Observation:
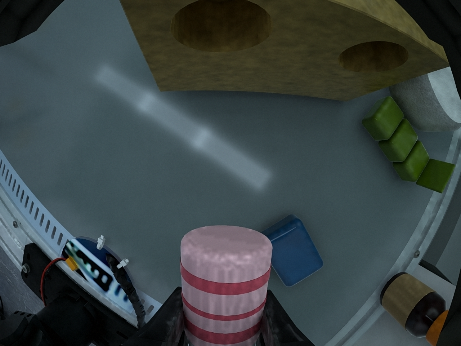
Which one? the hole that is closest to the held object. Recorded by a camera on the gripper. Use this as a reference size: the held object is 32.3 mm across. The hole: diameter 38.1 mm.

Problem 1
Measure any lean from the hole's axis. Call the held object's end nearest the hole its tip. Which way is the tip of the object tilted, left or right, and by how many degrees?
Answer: Right, 4.4 degrees
